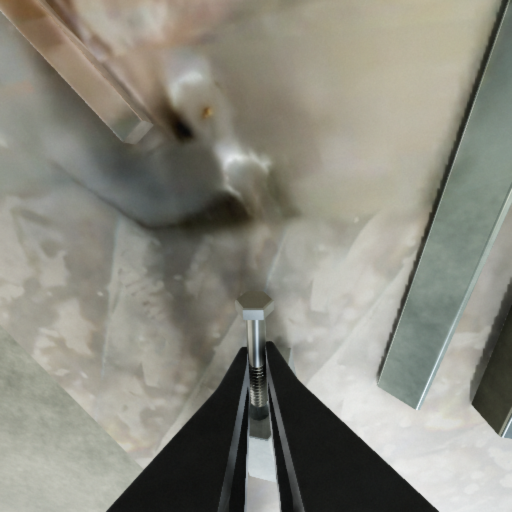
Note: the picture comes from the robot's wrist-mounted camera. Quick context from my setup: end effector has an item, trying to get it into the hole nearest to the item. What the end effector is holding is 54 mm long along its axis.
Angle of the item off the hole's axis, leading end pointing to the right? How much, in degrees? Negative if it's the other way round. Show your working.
Leading end at [259, 400]
50 mm back along its center line: [254, 308]
If it were straight, that would be at [233, 308]
The difference has a component of 19.6 px to the right
At about 2.58 px/mm, that's 19.6 / 2.58 = 7.6 mm
Its tail end leans asin(7.6 / 50) = 9° that way, so its leading end points to the left
=> -9
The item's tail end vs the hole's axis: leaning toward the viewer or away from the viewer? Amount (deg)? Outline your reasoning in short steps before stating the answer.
If it were straight, the item would be seen about 41° from end-on
It's seen about 38° from end-on
Its tail end leans 41 - 38 = 3° toward the viewer, so its leading end points away from the viewer
=> 3 degrees toward
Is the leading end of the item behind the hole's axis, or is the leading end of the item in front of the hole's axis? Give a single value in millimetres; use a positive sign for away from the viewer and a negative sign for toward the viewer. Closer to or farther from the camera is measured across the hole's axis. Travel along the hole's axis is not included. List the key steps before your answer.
Leading end at [259, 400], hole at [259, 409]
Gap along the axis ≈ 3.0 mm
Pushed straight in, it lands at [260, 405]
Its miss has a component of 3.7 px away from the viewer
Scale that way ≈ 1.93 px/mm
Offset = 3.7 / 1.93 = 1.9 mm
=> 1.9
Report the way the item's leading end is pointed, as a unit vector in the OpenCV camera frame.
[0.04, 0.93, 0.37]
